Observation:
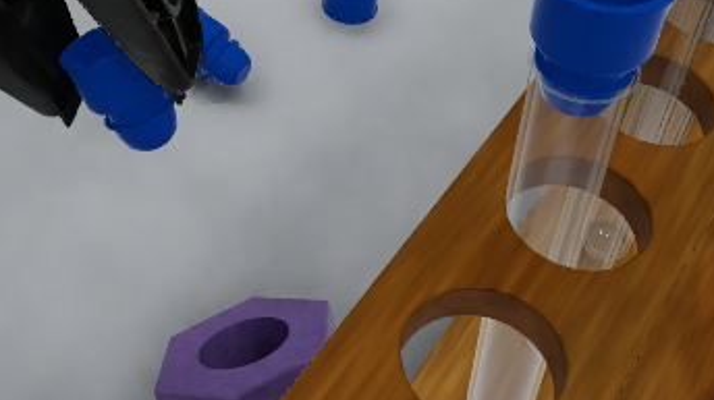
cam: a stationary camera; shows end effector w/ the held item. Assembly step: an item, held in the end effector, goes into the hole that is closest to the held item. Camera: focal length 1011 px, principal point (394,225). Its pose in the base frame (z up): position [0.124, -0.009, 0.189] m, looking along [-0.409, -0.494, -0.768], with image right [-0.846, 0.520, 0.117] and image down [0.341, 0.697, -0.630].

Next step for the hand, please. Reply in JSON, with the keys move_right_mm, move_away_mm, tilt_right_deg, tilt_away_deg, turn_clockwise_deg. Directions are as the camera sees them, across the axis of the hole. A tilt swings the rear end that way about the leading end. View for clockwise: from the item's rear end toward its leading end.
{"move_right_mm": 2.8, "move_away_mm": -4.5, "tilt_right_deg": 6, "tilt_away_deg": 11, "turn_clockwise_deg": 0}

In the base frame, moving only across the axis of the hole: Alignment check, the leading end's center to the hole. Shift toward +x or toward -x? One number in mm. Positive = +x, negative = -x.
-2

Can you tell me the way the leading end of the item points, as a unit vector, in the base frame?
[-0.20, 0.40, -0.90]

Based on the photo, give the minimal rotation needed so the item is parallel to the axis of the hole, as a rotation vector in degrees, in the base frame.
[9, -6, -5]
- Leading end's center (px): (155,140)
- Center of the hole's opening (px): (243,342)
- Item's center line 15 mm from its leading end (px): (119,67)
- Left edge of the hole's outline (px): (198,359)
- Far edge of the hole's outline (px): (236,322)
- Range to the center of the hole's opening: 19.4 cm
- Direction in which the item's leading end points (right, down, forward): [0.27, 0.77, 0.57]
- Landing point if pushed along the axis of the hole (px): (226,337)
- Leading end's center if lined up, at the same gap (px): (172,142)
